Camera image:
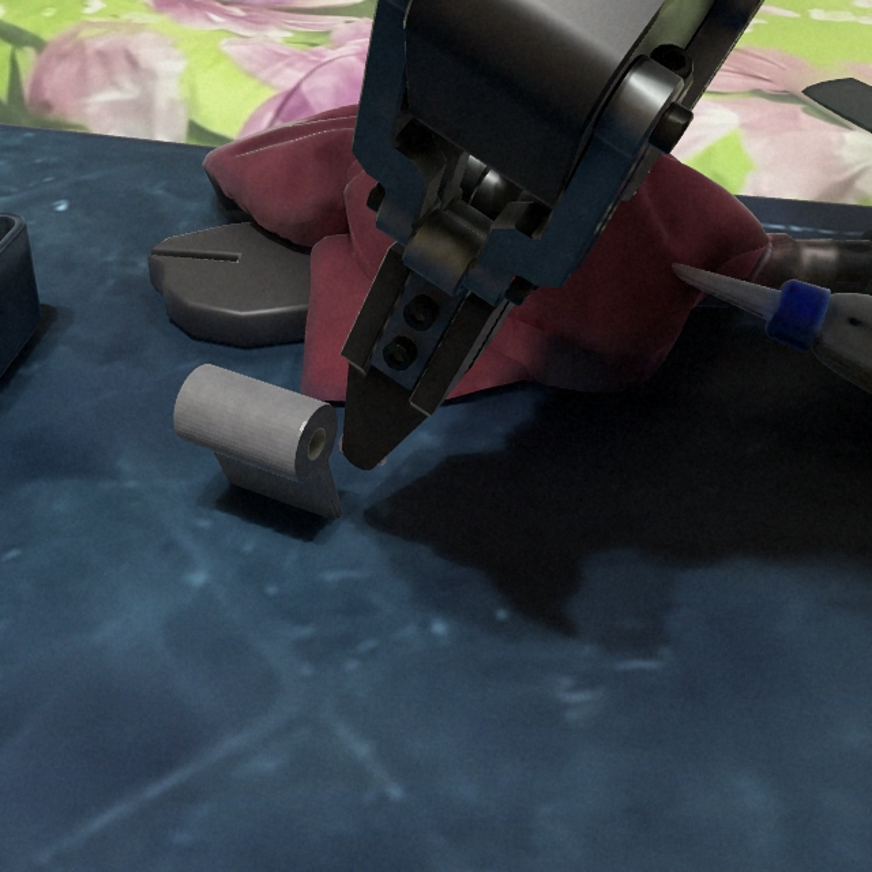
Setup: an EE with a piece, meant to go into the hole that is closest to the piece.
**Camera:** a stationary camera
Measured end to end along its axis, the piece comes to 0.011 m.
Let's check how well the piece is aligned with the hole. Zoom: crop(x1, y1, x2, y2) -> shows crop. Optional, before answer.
crop(260, 360, 400, 500)
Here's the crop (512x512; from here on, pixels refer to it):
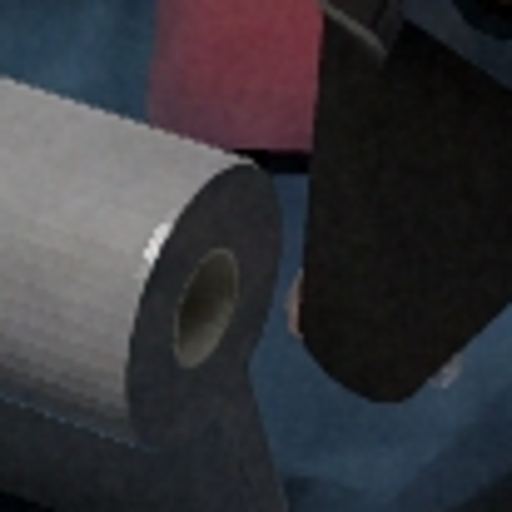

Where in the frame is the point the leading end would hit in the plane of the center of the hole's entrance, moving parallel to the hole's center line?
(253, 262)

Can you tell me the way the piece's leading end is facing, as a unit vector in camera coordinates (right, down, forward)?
[-0.84, -0.50, 0.20]

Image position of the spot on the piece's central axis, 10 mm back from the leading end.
(444, 364)

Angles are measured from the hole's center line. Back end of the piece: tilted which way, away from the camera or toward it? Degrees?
Away from the camera, 7.3°

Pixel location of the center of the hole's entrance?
(206, 308)

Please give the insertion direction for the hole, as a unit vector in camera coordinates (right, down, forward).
[-0.90, -0.30, 0.32]

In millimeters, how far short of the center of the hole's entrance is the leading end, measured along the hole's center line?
3 mm

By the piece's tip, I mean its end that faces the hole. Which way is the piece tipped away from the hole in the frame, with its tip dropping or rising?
rising

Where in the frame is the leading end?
(298, 277)

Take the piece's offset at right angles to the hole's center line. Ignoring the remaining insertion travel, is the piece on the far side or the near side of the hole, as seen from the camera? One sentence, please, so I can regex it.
It is on the far side.

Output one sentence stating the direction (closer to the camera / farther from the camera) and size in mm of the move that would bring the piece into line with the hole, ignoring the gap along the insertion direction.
Move it 4 mm closer to the camera.

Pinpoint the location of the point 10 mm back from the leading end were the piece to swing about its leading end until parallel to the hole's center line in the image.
(452, 330)
